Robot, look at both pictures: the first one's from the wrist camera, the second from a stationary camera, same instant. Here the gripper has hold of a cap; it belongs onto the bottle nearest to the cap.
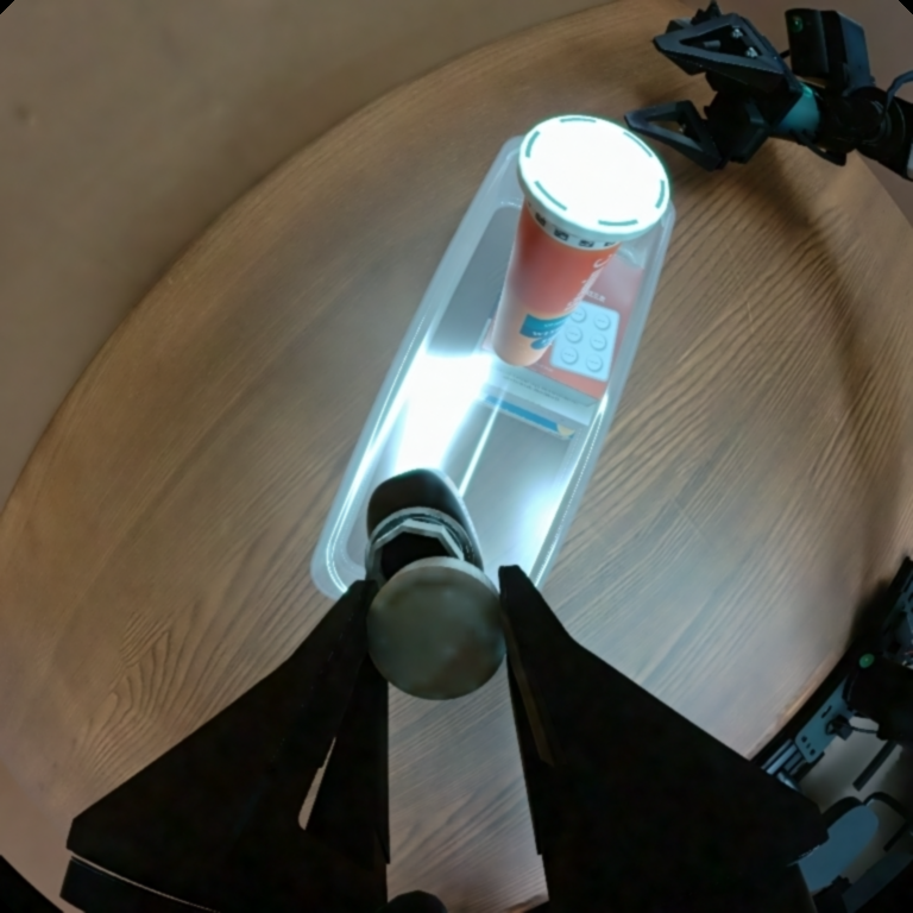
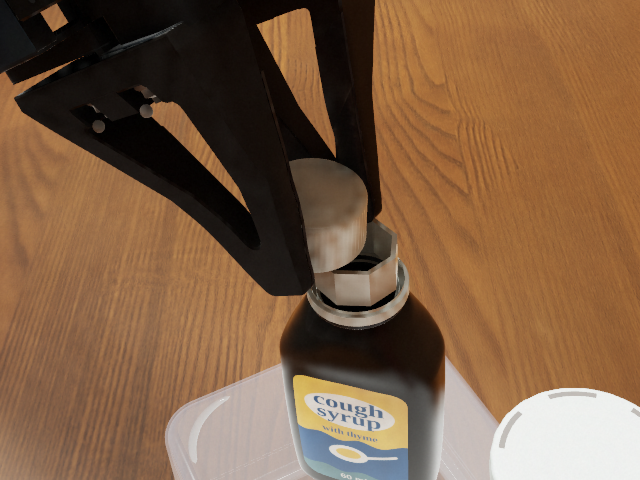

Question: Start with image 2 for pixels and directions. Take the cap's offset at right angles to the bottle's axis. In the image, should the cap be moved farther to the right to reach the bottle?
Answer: Yes
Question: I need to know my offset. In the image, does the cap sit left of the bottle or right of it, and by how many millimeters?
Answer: Left of it, 12 mm
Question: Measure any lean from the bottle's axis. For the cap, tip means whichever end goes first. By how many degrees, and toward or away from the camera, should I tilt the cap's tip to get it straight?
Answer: 3 degrees, toward the camera.
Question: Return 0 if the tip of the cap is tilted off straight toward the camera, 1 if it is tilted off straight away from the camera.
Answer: 1
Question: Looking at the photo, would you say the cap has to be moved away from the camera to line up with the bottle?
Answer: No
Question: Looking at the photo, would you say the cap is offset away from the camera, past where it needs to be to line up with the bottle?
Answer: Yes
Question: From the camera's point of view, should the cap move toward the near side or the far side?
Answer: Toward the near side.
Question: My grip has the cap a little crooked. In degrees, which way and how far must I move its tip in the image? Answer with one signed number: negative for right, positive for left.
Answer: -5°
